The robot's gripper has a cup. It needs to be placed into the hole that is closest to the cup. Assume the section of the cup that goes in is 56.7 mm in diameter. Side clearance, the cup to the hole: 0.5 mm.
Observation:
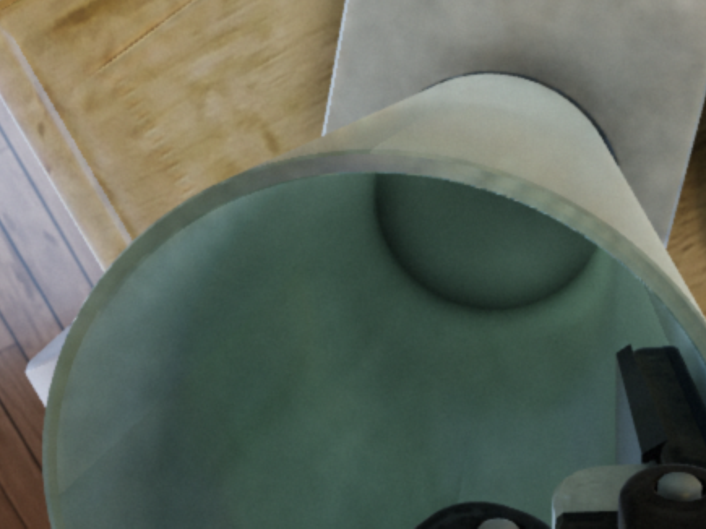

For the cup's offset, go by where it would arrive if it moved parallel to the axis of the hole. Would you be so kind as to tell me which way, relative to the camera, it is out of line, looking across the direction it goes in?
Toward the camera
